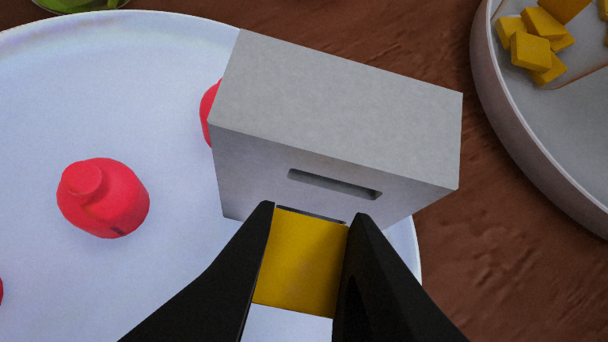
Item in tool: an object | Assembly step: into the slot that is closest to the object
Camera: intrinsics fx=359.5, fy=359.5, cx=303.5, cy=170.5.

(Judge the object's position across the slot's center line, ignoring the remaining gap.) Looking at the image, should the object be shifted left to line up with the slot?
No
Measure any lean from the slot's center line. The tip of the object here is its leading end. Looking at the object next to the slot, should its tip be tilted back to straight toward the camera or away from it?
Its tip should be tilted back away from the camera.
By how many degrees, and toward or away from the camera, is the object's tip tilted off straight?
4 degrees, toward the camera.
